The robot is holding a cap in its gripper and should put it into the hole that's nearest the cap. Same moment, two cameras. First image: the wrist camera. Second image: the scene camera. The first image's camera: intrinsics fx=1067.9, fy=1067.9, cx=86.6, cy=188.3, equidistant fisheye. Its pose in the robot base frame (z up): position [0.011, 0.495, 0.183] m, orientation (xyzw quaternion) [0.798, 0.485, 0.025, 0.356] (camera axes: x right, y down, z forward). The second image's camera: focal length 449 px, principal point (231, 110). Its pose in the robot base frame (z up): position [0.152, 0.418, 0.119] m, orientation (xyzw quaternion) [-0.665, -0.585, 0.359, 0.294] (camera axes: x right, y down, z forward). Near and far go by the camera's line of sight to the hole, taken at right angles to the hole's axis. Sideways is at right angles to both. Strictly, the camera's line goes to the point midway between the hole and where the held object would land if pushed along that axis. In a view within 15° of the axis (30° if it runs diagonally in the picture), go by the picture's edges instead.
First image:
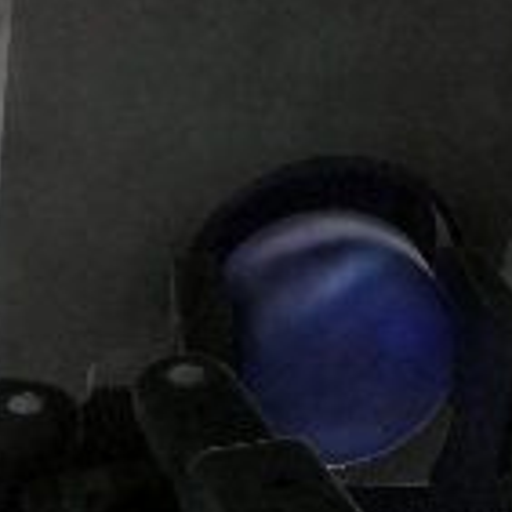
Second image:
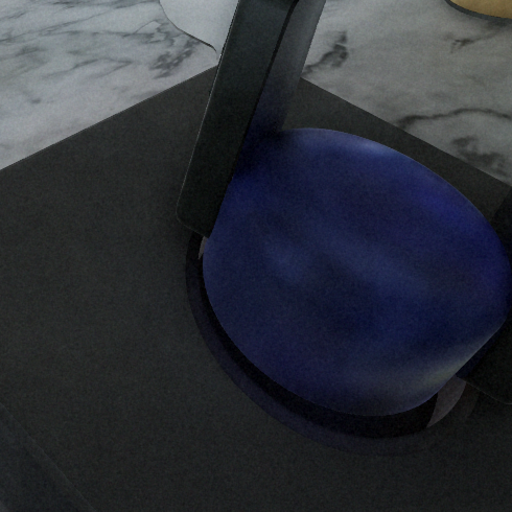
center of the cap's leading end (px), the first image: (319, 317)
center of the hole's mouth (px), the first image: (325, 288)
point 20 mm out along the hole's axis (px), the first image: (350, 360)
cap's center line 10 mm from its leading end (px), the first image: (330, 348)
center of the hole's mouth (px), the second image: (333, 279)
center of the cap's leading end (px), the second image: (326, 281)
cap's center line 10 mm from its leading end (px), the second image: (351, 233)
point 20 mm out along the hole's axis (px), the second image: (385, 191)
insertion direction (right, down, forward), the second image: [-0.23, 0.81, 0.54]
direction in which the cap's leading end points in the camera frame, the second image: [-0.25, 0.85, 0.47]
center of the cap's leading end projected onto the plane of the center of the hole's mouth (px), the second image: (320, 292)
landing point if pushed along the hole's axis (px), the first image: (315, 307)

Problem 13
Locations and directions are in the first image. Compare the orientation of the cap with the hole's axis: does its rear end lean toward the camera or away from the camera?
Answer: toward

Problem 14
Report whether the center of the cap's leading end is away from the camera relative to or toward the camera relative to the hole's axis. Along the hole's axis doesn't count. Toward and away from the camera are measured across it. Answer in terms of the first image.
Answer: away

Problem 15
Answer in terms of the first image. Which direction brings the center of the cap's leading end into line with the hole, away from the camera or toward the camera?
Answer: toward
